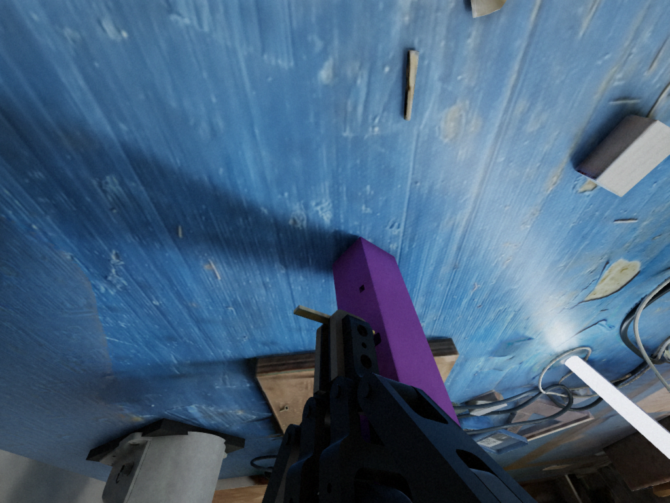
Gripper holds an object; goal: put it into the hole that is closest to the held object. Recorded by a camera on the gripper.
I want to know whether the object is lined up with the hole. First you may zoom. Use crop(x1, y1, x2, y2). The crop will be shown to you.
crop(330, 290, 430, 390)
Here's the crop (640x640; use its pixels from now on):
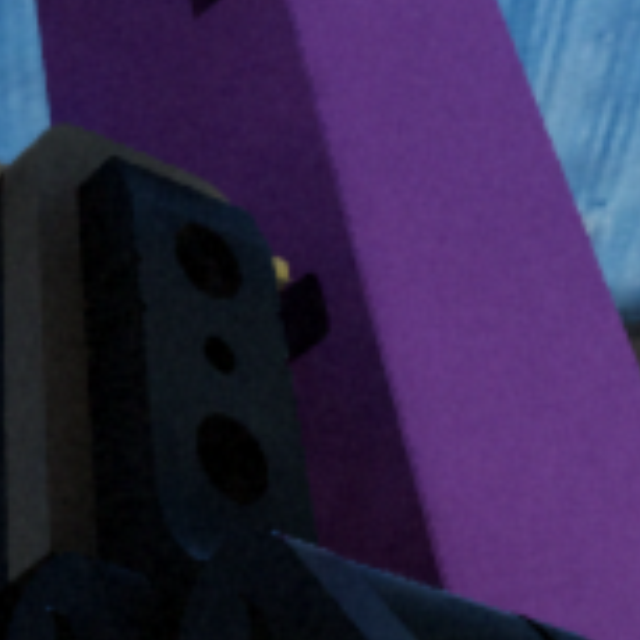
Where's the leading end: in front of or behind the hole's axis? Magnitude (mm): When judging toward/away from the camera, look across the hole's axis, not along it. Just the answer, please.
2.1 mm behind
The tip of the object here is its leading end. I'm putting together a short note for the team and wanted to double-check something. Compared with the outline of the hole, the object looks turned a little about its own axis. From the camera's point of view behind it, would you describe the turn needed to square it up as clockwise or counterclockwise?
Counterclockwise
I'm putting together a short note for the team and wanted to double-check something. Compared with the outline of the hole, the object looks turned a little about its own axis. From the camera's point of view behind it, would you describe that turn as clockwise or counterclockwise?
Clockwise
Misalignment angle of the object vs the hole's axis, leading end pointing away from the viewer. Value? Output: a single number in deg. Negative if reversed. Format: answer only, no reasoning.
-4
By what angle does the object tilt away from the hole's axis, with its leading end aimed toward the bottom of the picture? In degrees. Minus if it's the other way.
-2
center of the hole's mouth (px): [280, 330]
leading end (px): [273, 288]
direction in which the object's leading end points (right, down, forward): [0.83, 0.38, 0.41]
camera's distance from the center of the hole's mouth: 17.0 cm
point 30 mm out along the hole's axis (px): [25, 236]
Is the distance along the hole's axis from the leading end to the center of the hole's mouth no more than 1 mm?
yes
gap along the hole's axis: 0.5 mm
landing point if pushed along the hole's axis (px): [277, 289]
